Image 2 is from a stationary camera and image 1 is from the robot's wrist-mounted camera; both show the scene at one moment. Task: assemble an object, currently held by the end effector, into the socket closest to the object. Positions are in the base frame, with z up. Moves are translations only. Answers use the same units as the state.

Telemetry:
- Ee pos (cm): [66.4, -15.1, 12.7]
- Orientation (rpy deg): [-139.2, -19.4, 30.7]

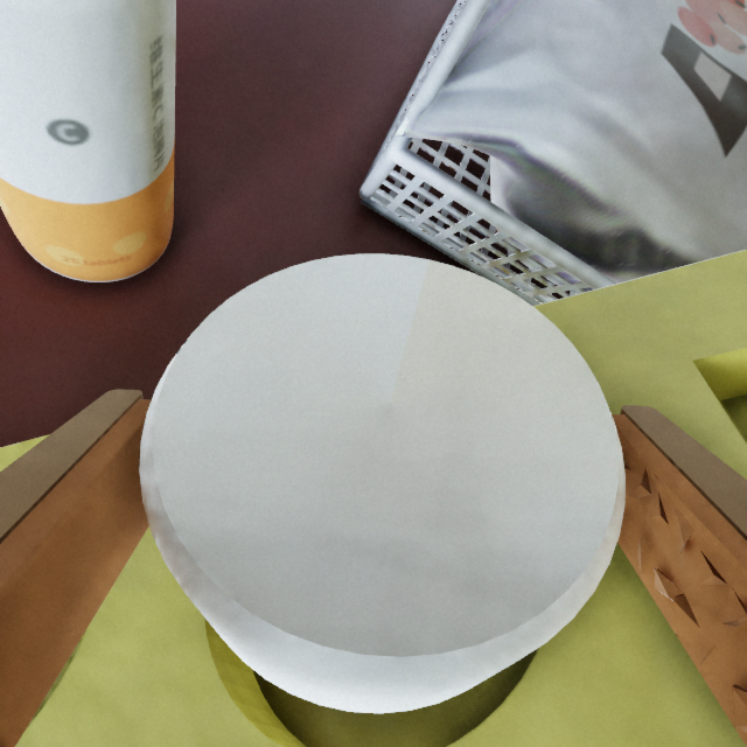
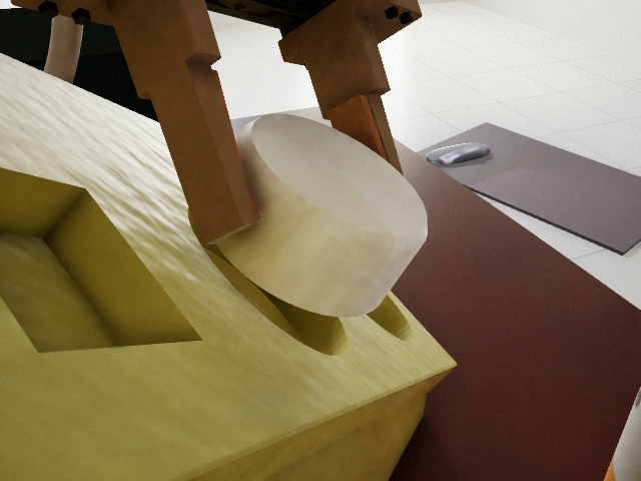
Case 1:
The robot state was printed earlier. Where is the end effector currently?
[66.4, -15.1, 12.7]
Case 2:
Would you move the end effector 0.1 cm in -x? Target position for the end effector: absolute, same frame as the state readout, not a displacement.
[66.3, -15.1, 12.7]
